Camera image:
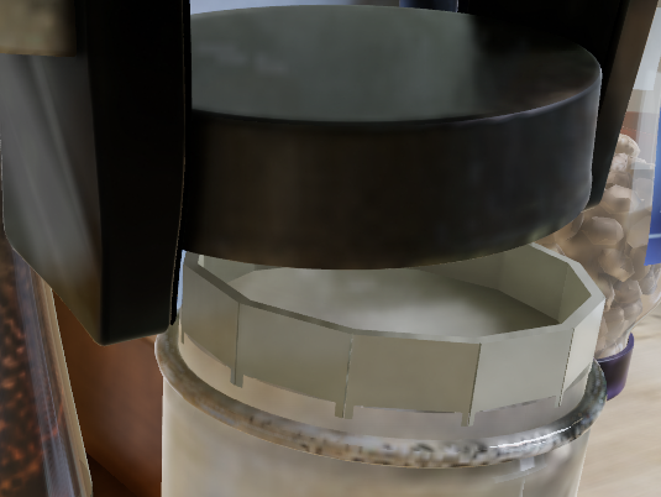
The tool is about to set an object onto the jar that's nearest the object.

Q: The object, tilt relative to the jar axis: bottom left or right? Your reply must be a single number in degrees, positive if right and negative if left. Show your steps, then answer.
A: Bottom at [343, 175]
10 mm back along its center line: [342, 75]
If it were straight, that would be at [353, 74]
The difference has a component of 10.1 px left
At about 10.25 px/mm, that's 10.1 / 10.25 = 1.0 mm
Its tail end leans asin(1.0 / 10) = 6° that way, so its bottom points right
=> 6
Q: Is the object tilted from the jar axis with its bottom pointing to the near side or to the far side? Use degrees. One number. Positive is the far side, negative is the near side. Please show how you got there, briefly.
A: Bottom at [343, 175]
10 mm back along its center line: [342, 75]
If it were straight, that would be at [353, 74]
The difference has a component of 1.4 px to the near side
At about 1.63 px/mm, that's 1.4 / 1.63 = 0.9 mm
Its tail end leans asin(0.9 / 10) = 5° that way, so its bottom points to the far side
=> 5
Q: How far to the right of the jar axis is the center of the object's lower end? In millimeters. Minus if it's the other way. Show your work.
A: Bottom at [343, 175], jar at [395, 262]
Gap along the axis ≈ 8.1 mm
Pushed straight on, it lands at [336, 251]
Its miss has a component of 59.3 px left
Scale that way ≈ 9.52 px/mm
Offset = 59.3 / 9.52 = 6.2 mm
=> -6.2
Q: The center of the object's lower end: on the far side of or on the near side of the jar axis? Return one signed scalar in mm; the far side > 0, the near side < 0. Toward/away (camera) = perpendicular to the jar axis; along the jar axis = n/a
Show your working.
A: Bottom at [343, 175], jar at [395, 262]
Gap along the axis ≈ 8.1 mm
Pushed straight on, it lands at [336, 251]
Its miss has a component of 3.8 px to the far side
Scale that way ≈ 2.86 px/mm
Offset = 3.8 / 2.86 = 1.3 mm
=> 1.3
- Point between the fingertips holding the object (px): [331, 253]
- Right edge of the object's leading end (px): [588, 181]
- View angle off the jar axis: 73 degrees
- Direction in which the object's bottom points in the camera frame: [-0.02, 0.85, 0.53]
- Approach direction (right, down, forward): [-0.12, 0.88, 0.45]
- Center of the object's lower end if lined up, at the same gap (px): [404, 186]
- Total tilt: 8 degrees
